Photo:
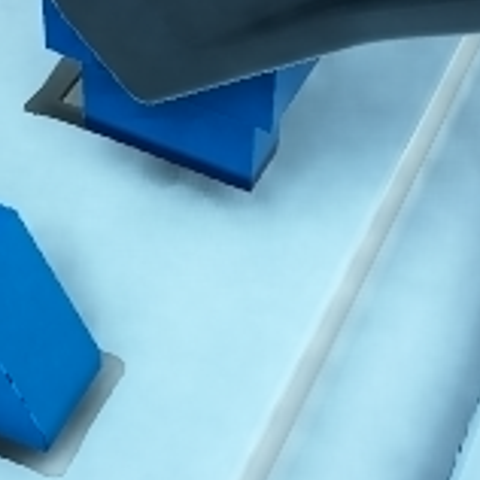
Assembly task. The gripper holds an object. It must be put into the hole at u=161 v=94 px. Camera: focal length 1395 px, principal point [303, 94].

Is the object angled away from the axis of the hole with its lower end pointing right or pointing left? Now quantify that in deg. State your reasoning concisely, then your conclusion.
Lower end at [185, 132]
10 mm back along its center line: [187, 51]
If it were straight, that would be at [181, 48]
The difference has a component of 6.4 px right
At about 11.77 px/mm, that's 6.4 / 11.77 = 0.5 mm
Its tail end leans asin(0.5 / 10) = 3° that way, so its lower end points left
Final answer: Left, 3°

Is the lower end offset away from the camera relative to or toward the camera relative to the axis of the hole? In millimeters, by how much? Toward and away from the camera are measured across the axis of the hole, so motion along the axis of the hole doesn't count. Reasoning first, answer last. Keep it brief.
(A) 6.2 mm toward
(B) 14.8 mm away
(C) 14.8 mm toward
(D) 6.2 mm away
Lower end at [185, 132], hole at [161, 94]
Gap along the axis ≈ 8.5 mm
Pushed straight in, it lands at [189, 197]
Its miss has a component of 105.3 px toward the camera
Scale that way ≈ 7.11 px/mm
Offset = 105.3 / 7.11 = 14.8 mm
Final answer: C

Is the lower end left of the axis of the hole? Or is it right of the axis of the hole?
Right
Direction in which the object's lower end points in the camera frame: [-0.08, 0.71, 0.70]
